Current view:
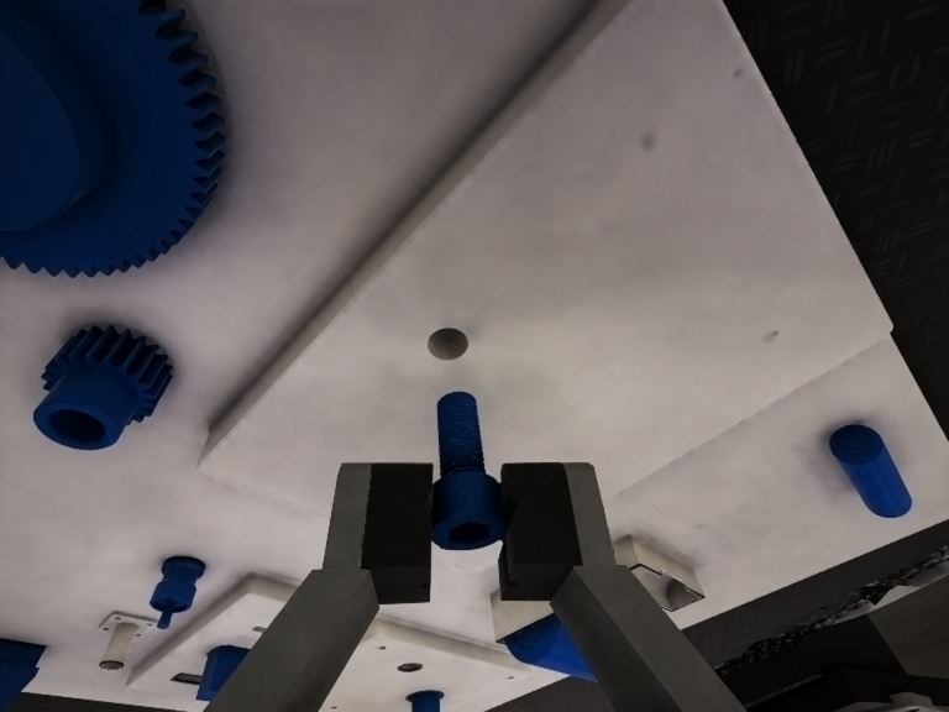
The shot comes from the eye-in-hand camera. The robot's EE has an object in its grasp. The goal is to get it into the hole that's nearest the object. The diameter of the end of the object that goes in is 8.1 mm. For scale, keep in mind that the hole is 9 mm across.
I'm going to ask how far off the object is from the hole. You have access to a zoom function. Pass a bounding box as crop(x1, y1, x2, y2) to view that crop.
crop(260, 310, 580, 630)
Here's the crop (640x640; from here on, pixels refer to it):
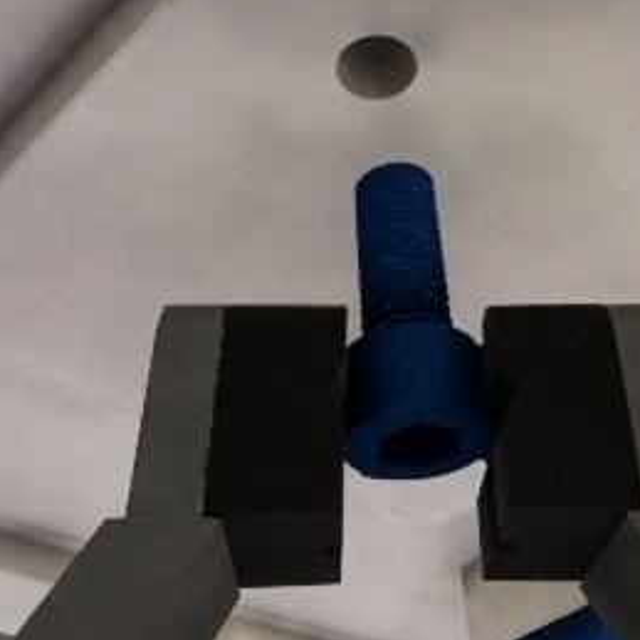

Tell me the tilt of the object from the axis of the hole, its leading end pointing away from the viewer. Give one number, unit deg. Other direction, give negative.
-3.2

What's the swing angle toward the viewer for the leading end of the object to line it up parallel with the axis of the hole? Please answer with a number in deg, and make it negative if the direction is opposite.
-3.2

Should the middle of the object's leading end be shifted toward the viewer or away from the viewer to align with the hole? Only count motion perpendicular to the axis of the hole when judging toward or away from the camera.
Toward

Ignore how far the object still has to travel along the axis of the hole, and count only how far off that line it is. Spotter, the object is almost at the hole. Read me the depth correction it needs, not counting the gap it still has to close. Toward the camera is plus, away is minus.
+3 mm

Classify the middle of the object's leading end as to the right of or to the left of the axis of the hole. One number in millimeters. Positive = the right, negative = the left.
1

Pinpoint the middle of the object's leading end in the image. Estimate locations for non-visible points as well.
(393, 187)

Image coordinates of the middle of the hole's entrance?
(376, 69)

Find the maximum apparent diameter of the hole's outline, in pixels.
80 px

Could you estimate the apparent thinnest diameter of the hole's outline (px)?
62 px

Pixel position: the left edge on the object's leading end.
(353, 190)

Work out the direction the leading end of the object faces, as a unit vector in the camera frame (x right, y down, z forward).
[-0.10, -0.68, 0.72]

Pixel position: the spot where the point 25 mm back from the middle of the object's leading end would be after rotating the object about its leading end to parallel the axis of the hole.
(415, 403)

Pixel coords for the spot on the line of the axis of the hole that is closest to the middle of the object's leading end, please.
(385, 165)

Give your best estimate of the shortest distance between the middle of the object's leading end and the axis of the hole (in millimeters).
3 mm
